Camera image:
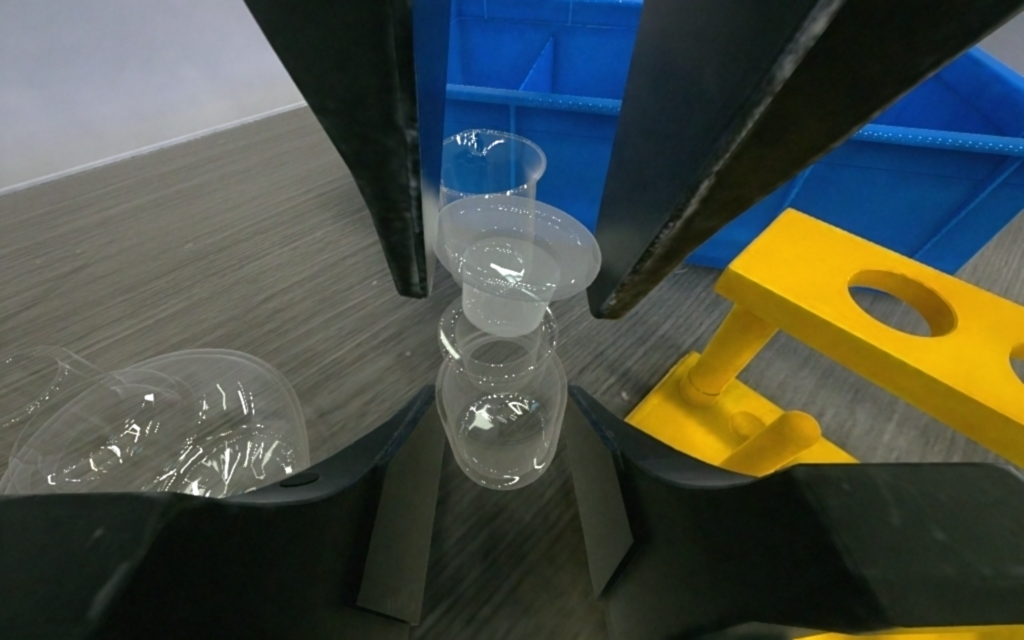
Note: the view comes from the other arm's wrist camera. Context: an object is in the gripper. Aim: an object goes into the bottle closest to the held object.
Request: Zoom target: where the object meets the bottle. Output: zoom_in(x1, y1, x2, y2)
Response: zoom_in(420, 210, 620, 410)
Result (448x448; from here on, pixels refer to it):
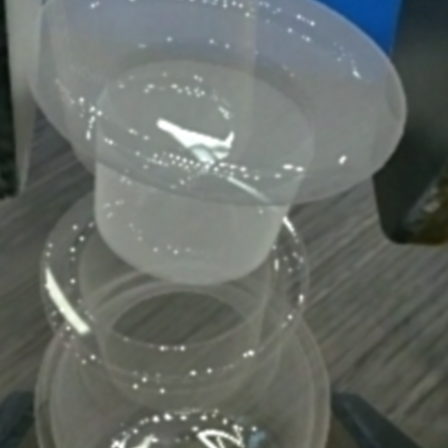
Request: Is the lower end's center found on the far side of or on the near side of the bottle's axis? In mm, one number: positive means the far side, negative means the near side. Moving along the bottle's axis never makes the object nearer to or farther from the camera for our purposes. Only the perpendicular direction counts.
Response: 1
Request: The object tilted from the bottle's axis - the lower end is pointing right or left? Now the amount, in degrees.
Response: left, 11 deg
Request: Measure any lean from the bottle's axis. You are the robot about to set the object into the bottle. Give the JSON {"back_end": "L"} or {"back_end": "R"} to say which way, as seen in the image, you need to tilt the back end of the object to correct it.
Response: {"back_end": "L"}
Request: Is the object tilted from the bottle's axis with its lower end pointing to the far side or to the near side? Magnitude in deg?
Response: near side, 7 deg
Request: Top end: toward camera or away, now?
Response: away
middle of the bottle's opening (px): (174, 261)
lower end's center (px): (185, 218)
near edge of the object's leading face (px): (192, 285)
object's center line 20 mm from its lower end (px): (218, 73)
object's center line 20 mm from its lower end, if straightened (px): (180, 87)
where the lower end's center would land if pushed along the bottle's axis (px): (187, 252)
